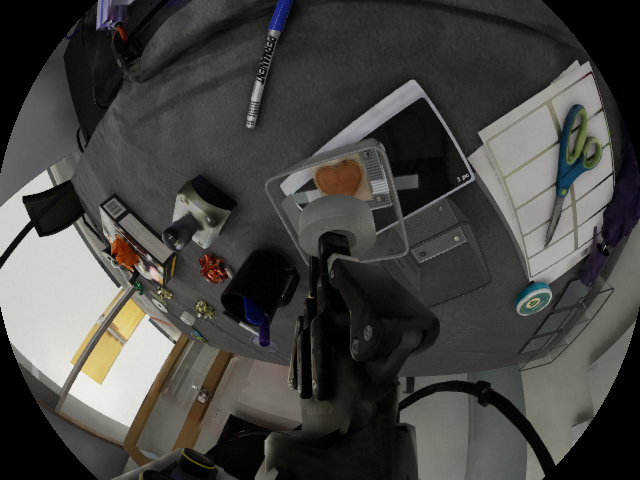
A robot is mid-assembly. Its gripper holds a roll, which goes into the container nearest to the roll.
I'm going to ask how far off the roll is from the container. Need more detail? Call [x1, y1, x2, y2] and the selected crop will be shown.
[210, 40, 490, 320]
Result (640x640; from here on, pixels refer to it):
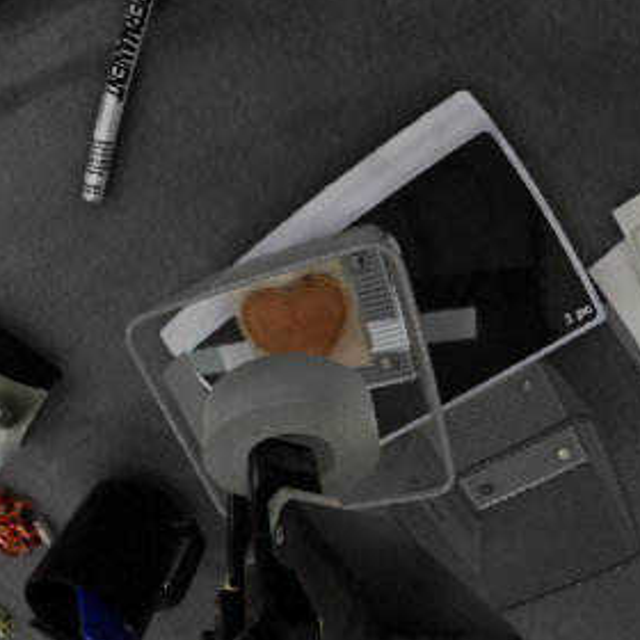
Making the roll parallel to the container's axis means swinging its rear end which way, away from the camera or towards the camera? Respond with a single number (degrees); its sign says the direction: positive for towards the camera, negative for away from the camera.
14
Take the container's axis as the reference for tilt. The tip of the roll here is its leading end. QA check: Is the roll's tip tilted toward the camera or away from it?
The tip is tilted 14° toward the camera.
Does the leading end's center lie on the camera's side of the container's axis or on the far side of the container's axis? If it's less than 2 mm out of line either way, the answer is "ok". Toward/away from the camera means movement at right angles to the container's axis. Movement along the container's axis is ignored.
Camera's side
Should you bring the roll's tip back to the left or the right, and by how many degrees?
The right, 17°
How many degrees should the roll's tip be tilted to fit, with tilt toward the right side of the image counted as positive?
17°
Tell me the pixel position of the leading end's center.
(288, 411)
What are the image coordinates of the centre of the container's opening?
(294, 410)
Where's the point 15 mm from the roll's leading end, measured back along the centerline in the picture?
(291, 449)
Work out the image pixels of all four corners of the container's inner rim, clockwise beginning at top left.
(122, 328), (390, 243), (452, 491), (228, 522)
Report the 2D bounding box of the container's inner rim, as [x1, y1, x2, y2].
[122, 243, 452, 522]
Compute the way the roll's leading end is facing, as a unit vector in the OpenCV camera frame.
[-0.01, -0.83, 0.56]
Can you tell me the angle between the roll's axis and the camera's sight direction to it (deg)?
51 degrees
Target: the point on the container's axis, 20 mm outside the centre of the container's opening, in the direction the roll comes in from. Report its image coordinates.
(283, 444)
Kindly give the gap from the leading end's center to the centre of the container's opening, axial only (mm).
11.8 mm
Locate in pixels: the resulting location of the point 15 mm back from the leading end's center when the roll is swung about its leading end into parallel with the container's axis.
(279, 439)
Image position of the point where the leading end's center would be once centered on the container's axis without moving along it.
(288, 429)
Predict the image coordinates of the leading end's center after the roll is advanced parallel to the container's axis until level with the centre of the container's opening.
(294, 393)
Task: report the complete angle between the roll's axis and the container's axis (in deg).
22 degrees
